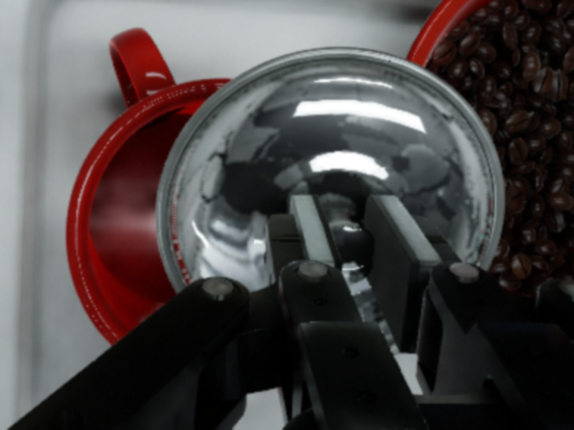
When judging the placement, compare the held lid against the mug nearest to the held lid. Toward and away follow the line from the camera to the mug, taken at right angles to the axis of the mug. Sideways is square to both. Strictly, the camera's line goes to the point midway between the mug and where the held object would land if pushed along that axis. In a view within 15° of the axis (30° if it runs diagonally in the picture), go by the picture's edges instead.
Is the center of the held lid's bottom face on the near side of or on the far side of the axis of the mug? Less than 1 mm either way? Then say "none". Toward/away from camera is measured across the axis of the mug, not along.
Far side
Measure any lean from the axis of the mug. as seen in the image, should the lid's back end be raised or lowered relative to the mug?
it should be raised.
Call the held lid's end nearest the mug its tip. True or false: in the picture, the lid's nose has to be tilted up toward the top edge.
False
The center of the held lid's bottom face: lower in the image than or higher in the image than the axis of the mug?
Higher
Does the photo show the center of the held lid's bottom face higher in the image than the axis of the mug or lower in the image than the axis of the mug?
Higher
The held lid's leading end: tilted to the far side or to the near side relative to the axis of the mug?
Far side
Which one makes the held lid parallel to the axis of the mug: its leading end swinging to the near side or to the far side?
Near side
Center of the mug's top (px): (225, 230)
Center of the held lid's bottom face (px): (328, 218)
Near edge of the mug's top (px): (77, 177)
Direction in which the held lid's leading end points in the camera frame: [-0.02, -0.30, 0.96]
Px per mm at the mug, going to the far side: 3.3
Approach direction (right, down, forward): [-0.21, 0.01, 0.98]
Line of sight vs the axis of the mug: 14°
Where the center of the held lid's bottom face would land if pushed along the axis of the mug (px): (307, 212)
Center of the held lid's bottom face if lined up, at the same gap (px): (239, 238)
